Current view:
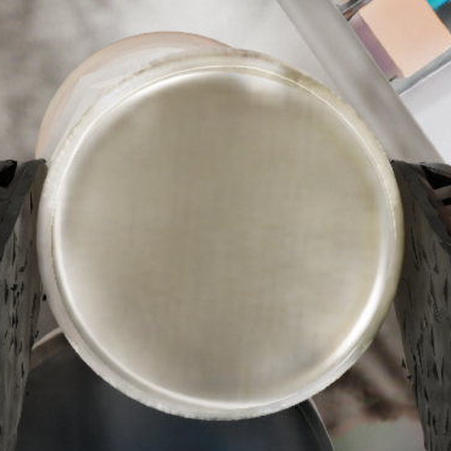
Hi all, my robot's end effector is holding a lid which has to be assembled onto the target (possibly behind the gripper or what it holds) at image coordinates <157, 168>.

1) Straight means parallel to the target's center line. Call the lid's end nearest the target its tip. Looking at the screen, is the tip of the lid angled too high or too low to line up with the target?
Too high
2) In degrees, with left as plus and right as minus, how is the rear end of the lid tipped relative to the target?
-4°
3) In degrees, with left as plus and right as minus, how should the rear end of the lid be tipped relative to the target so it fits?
+4°
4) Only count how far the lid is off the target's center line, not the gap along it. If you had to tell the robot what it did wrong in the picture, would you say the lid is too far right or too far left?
I'd say it's too far right.
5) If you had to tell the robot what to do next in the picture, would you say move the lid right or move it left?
I'd say move it left.
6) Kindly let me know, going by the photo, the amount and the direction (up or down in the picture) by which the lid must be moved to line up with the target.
Up, 4 mm
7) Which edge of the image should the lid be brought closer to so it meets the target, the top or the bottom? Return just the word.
top
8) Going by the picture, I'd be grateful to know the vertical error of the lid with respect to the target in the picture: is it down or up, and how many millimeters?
Down, 4 mm
